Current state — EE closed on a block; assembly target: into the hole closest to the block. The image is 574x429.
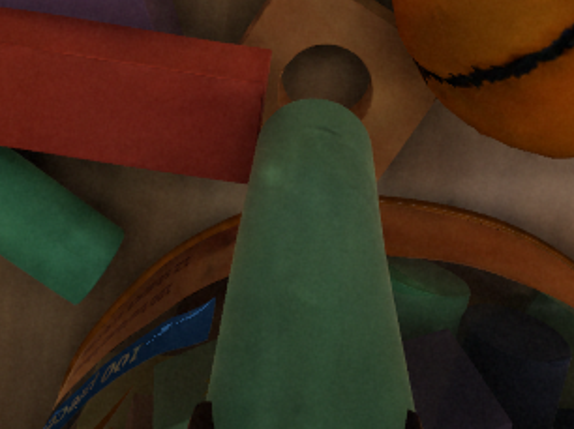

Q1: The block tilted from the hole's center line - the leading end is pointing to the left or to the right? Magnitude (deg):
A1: Left, 1 degree
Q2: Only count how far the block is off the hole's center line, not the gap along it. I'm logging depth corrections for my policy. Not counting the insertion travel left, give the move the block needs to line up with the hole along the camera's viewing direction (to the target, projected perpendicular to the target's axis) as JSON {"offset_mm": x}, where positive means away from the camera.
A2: {"offset_mm": 2}
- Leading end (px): (313, 151)
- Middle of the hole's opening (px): (324, 91)
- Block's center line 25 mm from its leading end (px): (313, 189)
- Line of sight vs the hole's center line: 22 degrees
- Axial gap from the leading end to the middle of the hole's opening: 56 mm
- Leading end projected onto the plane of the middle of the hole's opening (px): (317, 85)
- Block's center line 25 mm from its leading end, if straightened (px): (311, 190)
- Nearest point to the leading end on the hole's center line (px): (322, 157)
